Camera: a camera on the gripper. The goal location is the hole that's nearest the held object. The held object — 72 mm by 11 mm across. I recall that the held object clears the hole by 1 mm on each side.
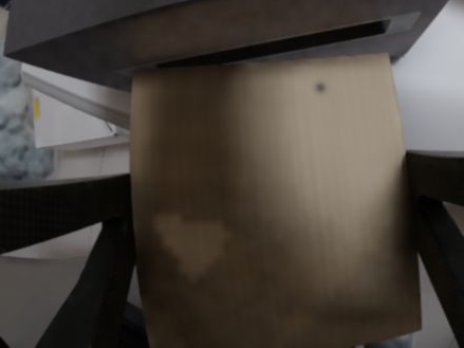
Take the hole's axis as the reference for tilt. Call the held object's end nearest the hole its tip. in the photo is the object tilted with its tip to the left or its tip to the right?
right
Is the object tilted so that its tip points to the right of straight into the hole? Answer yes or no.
yes
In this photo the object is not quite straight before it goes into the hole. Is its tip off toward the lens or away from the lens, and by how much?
Away from the lens, 6°
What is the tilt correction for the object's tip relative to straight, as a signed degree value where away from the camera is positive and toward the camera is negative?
-6°
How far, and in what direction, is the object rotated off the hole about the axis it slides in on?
11 degrees clockwise
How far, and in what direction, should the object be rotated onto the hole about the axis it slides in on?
11 degrees counterclockwise
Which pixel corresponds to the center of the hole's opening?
(258, 51)
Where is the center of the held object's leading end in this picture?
(259, 68)
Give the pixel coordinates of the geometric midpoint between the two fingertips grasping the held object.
(268, 189)
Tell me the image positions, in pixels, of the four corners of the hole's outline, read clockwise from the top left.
(135, 68), (392, 18), (385, 33), (157, 76)
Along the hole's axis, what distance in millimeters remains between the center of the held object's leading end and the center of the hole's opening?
4.7 mm
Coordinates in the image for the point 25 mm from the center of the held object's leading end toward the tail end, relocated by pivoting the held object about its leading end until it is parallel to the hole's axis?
(272, 157)
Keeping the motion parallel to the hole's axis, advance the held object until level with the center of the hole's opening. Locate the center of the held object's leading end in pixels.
(257, 52)
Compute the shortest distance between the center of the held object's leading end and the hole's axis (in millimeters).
0.9
